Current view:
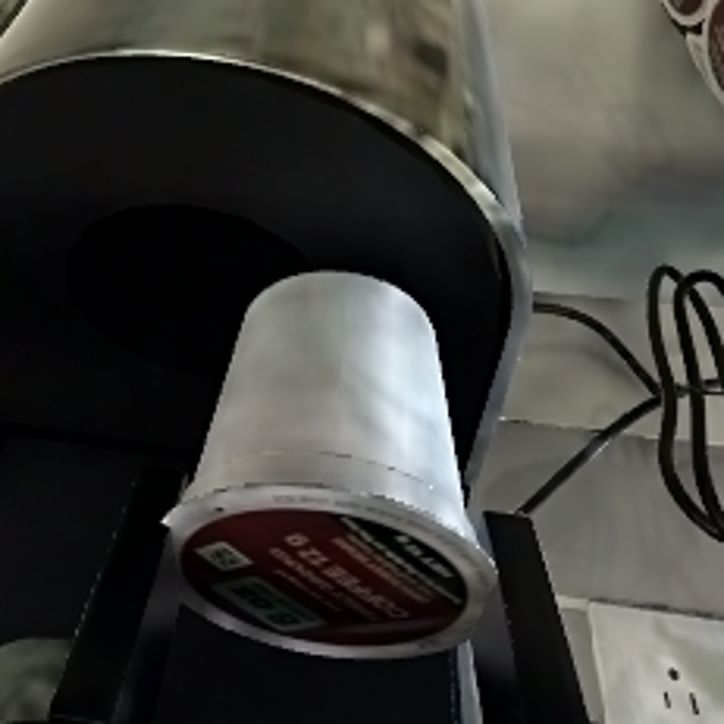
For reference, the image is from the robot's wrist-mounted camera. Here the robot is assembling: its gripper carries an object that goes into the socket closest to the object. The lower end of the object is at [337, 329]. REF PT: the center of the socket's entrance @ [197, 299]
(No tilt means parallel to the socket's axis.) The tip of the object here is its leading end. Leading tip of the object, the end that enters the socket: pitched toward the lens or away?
Away
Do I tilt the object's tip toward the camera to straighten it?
Yes.
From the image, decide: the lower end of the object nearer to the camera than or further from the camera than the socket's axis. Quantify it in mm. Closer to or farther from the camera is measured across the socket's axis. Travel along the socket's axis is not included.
nearer, 4.9 mm
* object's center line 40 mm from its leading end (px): [322, 547]
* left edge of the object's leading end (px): [246, 312]
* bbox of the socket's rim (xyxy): [66, 204, 334, 376]
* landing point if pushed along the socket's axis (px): [338, 310]
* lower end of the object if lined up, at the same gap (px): [192, 317]
